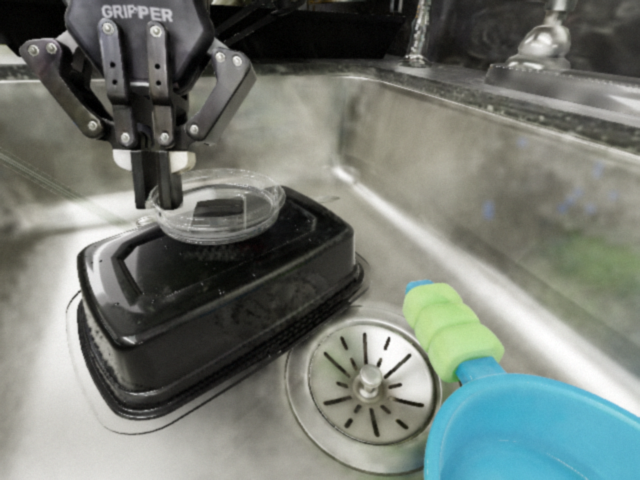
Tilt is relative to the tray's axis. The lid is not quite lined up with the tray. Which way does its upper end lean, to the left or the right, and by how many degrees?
To the right, 2°
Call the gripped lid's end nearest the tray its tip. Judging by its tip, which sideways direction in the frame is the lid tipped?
Left
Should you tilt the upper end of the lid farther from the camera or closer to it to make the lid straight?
closer
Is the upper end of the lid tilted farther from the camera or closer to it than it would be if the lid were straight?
farther
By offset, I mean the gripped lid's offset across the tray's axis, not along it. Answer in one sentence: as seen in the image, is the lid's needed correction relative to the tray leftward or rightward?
Its needed correction is rightward.
